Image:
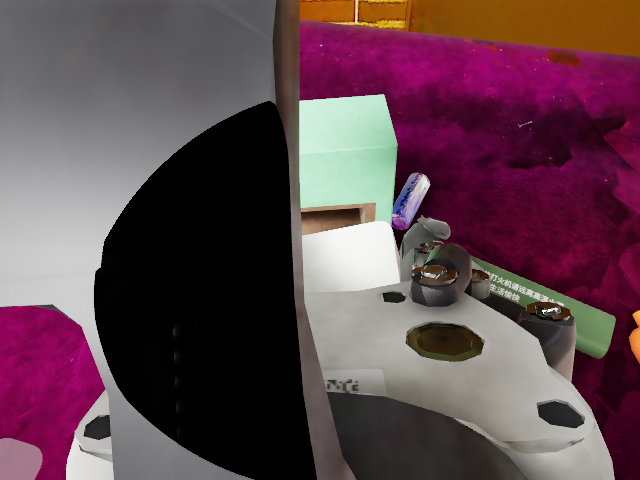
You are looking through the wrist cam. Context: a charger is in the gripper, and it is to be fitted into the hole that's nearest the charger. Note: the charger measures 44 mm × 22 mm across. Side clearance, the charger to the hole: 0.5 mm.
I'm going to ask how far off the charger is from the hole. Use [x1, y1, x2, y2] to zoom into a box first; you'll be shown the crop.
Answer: [160, 60, 450, 350]
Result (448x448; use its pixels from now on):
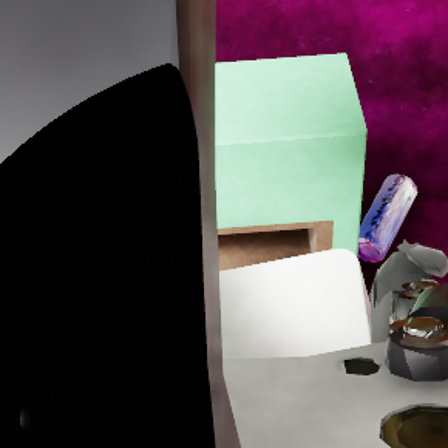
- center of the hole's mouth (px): x=243, y=259
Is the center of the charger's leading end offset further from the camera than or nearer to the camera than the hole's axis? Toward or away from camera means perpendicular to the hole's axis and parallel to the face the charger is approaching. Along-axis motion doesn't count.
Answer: nearer
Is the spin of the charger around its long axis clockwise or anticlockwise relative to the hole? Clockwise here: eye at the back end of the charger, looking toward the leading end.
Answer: anticlockwise
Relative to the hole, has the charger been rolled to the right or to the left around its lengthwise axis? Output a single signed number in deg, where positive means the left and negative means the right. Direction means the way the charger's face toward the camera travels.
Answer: 13
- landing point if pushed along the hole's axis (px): x=276, y=223
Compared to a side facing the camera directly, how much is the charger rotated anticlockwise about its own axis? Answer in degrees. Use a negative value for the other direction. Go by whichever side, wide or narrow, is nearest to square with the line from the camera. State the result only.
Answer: 11
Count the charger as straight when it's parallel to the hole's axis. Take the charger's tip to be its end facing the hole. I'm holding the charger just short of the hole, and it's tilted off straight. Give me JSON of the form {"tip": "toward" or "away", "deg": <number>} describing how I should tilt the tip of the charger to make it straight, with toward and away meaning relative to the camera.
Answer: {"tip": "away", "deg": 8}
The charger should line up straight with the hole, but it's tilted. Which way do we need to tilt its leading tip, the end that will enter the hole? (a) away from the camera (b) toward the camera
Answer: a
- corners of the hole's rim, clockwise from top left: x=166, y=238, x=316, y=227, x=315, y=279, x=176, y=289
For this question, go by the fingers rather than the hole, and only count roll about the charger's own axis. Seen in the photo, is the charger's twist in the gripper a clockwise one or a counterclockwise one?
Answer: It's a counterclockwise twist.
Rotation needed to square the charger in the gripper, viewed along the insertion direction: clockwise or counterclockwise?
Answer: Clockwise
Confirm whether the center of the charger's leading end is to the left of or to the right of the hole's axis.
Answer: right
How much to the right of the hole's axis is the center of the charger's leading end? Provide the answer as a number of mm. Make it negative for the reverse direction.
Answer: 11
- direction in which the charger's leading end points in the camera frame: [-0.03, -0.82, 0.57]
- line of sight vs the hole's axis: 45°
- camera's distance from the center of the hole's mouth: 21.5 cm
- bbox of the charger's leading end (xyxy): [198, 244, 361, 316]
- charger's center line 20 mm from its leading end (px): x=286, y=347
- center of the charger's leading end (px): x=282, y=282
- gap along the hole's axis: 24 mm
